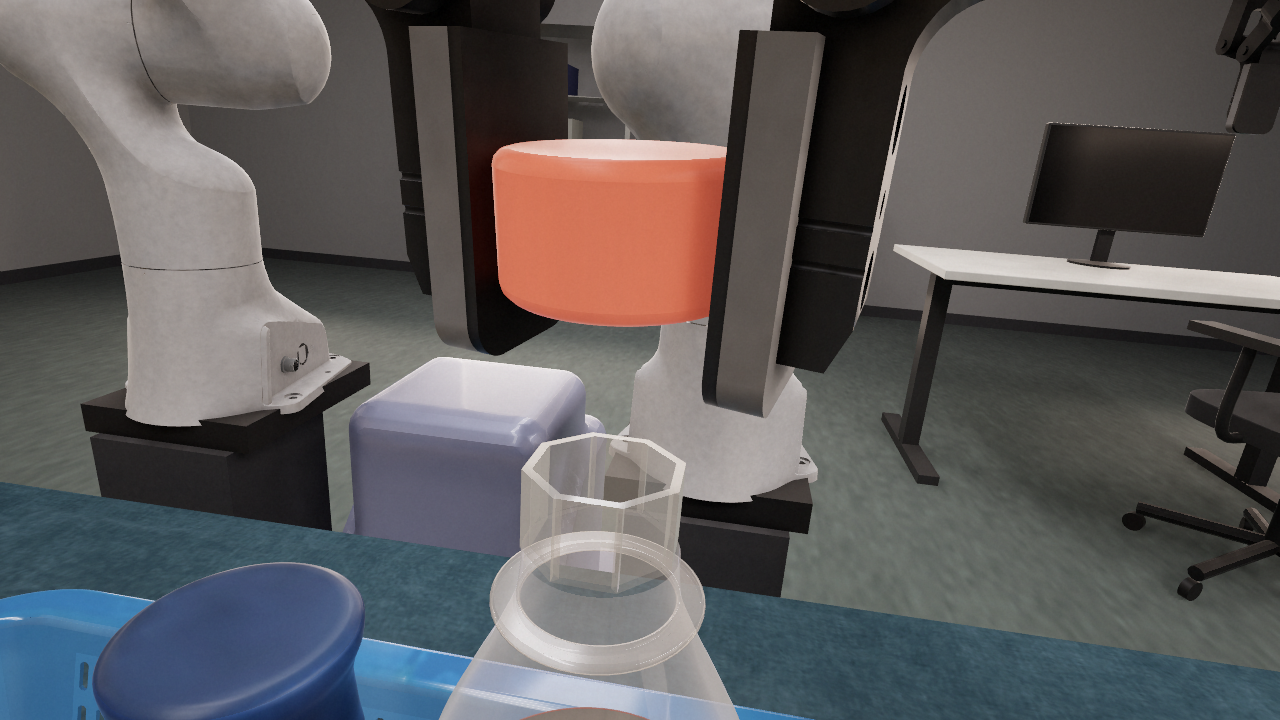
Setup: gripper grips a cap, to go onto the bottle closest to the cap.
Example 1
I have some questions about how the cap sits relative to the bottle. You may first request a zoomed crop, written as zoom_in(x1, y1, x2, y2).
zoom_in(220, 0, 940, 720)
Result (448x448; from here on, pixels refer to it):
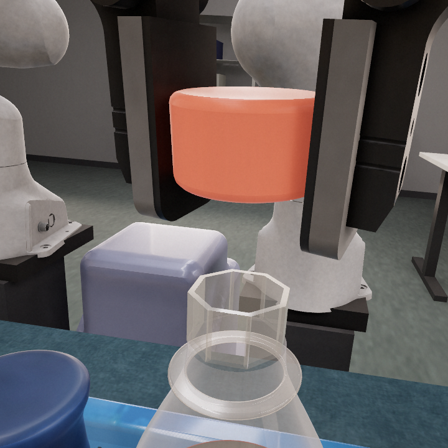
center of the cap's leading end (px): (250, 180)
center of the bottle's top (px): (240, 289)
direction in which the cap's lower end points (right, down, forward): [-0.02, 0.92, 0.39]
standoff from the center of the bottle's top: 27 mm
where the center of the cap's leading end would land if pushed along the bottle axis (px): (242, 304)
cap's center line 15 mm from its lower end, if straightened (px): (255, 101)
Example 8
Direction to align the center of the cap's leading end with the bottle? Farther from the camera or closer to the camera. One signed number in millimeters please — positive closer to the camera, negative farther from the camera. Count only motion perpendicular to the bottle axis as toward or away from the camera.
-7
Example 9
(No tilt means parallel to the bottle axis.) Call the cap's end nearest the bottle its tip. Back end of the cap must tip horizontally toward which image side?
Right
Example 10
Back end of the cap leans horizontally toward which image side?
Left
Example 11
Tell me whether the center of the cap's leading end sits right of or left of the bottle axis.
right
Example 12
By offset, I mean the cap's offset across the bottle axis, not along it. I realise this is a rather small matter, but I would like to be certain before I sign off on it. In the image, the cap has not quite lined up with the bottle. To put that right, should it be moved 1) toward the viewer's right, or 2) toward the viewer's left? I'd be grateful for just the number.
2
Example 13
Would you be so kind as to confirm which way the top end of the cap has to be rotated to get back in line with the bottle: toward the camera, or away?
Away
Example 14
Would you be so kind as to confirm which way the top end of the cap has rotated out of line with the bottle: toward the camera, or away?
Toward
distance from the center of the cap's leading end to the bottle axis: 7 mm
